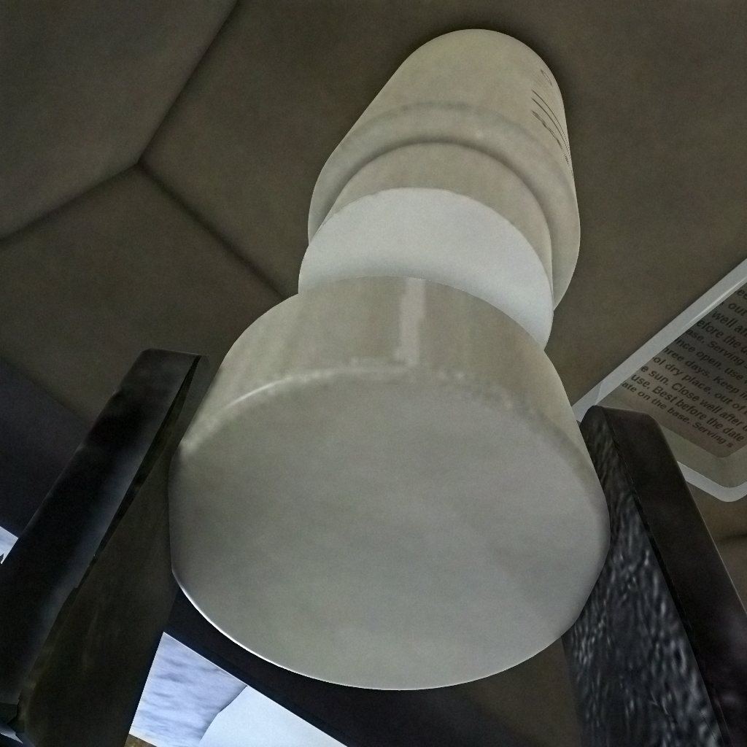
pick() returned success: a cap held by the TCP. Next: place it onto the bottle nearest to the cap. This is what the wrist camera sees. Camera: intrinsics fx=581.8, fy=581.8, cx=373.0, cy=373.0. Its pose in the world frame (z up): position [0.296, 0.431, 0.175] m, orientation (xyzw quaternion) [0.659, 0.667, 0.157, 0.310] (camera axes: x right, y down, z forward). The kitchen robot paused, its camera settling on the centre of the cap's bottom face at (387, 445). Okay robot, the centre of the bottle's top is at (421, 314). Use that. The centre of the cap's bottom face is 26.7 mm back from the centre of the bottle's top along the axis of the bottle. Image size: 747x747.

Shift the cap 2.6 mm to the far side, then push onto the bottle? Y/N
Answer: No. That move goes the wrong way. Tilt the cap's rear end 7° left and 8° to the far side, pivoting on its leading end. Shift the cap 2.6 mm to the near side. Then push it straight on.
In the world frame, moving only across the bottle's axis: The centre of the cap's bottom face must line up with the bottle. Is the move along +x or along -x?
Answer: -x
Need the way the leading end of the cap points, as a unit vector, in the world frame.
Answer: [0.11, -0.16, -0.98]
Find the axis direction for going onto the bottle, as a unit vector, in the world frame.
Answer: [0.00, 0.00, -1.00]
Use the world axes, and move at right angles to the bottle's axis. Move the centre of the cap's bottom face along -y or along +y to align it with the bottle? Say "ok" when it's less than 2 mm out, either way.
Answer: ok
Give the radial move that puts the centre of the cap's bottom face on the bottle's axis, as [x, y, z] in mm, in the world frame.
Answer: [-2.5, 0.4, 0.0]
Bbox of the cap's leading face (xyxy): [209, 276, 570, 567]
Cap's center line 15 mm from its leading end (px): (382, 536)
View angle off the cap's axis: 39°
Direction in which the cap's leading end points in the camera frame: [0.05, -0.53, 0.85]
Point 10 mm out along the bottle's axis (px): (411, 352)
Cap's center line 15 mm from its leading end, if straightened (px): (361, 544)
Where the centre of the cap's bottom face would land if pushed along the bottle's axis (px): (418, 327)
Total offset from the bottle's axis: 2.6 mm
